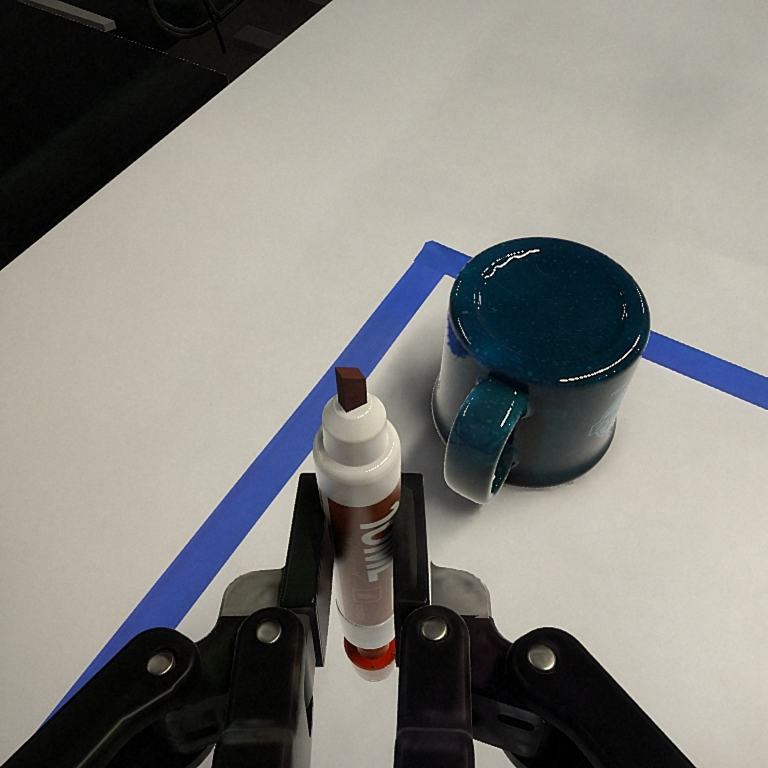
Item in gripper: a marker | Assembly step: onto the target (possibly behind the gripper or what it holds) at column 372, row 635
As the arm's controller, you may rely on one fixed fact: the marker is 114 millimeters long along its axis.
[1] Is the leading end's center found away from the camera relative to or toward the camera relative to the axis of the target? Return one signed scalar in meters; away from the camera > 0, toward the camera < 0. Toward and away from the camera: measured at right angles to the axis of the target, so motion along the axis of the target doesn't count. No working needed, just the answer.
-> -0.0029
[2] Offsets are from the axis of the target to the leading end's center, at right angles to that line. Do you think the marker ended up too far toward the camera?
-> Yes
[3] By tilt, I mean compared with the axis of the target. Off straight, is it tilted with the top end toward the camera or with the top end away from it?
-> Top away
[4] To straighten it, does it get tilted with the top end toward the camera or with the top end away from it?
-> Top toward
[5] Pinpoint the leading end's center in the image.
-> (370, 618)
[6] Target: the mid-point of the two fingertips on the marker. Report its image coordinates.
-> (363, 502)
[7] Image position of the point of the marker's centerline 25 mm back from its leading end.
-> (367, 582)
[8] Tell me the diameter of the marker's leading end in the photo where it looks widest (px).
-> 62
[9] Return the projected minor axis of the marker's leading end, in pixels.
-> 60
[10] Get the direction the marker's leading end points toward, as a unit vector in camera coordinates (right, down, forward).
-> [0.02, 0.62, 0.78]
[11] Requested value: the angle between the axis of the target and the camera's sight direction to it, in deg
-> 17.5
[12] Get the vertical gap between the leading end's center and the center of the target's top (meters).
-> 0.0243
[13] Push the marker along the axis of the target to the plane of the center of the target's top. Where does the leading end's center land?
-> (372, 644)
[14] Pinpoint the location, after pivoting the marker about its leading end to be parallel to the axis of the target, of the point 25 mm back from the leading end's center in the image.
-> (367, 586)
